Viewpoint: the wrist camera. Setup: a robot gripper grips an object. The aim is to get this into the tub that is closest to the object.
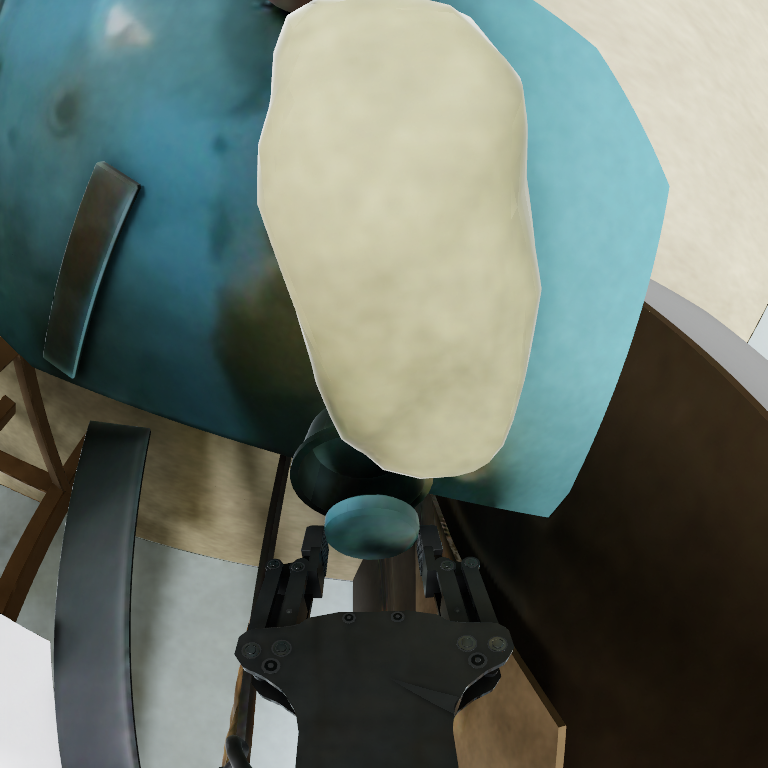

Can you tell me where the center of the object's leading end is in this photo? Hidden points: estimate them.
(371, 519)
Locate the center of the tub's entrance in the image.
(361, 481)
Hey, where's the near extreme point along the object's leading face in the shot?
(372, 491)
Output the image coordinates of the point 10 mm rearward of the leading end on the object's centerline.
(372, 537)
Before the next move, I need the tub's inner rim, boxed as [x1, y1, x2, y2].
[298, 435, 425, 518]
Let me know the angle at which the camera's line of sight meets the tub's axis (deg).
49 deg
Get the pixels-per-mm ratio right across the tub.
2.0
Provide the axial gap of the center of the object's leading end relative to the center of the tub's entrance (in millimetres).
20 mm
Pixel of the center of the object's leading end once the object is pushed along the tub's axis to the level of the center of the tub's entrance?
(371, 487)
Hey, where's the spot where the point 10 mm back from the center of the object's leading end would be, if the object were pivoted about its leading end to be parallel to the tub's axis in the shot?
(372, 537)
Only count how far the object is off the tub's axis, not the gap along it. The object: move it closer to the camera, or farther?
Closer
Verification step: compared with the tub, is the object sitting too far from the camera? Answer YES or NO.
YES
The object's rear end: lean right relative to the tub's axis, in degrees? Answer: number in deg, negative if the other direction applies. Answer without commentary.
0
